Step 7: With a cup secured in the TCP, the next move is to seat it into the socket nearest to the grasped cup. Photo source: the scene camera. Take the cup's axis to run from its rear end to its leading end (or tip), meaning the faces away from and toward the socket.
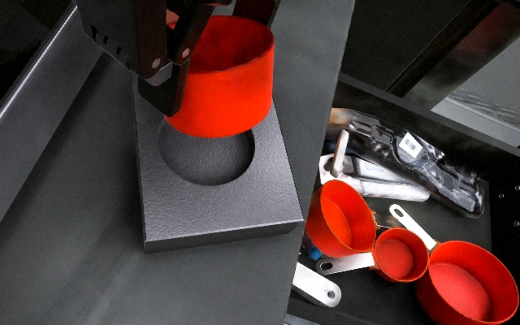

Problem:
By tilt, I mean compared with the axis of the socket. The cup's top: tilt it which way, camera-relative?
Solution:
Toward the camera.
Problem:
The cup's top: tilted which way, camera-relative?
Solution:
Away from the camera.
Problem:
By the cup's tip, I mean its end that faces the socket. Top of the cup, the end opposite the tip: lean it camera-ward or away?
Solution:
Camera-ward
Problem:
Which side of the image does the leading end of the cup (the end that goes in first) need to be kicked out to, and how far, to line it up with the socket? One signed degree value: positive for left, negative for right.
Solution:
21°
